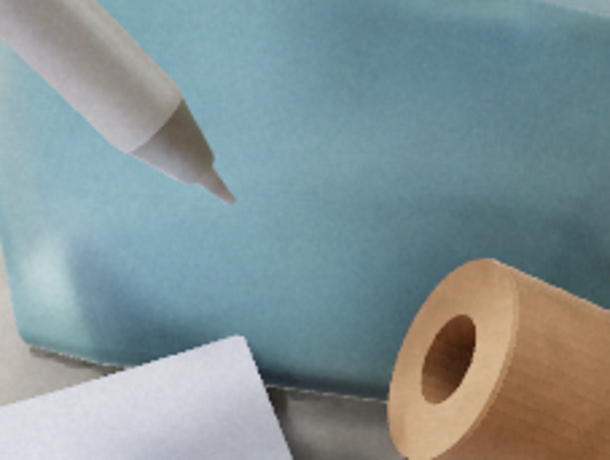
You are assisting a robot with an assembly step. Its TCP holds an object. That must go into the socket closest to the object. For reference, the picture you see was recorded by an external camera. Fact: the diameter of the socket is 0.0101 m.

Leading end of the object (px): x=233, y=202
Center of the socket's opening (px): x=448, y=359
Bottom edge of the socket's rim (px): x=429, y=403
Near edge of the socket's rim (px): x=469, y=369
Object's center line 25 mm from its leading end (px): x=46, y=15
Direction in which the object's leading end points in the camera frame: [0.68, 0.64, 0.36]
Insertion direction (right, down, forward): [0.85, 0.33, 0.40]
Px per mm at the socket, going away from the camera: 4.5
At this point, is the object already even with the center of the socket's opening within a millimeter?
No
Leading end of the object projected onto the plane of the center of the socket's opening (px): x=492, y=314
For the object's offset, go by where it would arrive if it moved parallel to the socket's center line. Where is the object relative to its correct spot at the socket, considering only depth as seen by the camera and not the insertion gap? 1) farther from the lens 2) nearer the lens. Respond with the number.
2
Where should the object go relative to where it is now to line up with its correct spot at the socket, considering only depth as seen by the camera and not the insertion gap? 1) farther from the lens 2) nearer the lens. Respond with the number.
1
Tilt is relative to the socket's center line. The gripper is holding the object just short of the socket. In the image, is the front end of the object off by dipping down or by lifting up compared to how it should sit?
down
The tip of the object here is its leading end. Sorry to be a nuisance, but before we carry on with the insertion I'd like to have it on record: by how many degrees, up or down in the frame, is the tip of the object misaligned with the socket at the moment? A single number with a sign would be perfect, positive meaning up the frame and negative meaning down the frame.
-20.9°
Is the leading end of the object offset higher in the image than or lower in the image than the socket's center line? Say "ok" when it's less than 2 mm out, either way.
Higher
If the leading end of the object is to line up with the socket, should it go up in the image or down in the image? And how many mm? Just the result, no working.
Down, 6.1 mm
